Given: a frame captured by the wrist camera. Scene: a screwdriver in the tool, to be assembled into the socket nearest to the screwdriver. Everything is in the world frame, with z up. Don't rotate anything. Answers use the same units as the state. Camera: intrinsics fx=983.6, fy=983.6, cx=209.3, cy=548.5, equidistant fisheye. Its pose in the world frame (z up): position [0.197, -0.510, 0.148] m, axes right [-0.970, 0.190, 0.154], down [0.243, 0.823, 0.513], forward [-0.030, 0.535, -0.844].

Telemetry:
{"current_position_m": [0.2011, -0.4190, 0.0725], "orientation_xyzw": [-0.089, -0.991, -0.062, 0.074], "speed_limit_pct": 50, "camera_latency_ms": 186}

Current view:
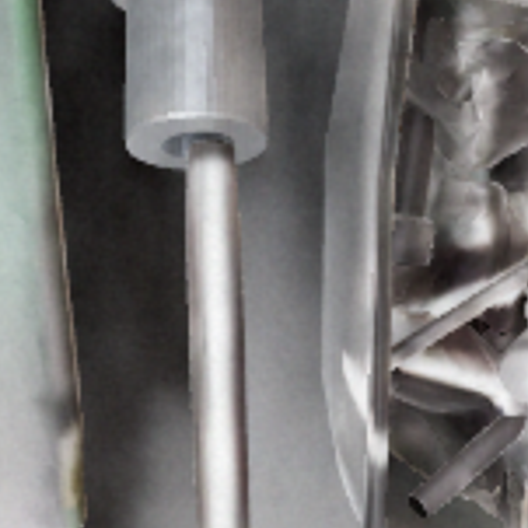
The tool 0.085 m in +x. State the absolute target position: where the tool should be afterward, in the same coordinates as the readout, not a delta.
[0.2861, -0.4190, 0.0725]

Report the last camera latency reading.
186 ms
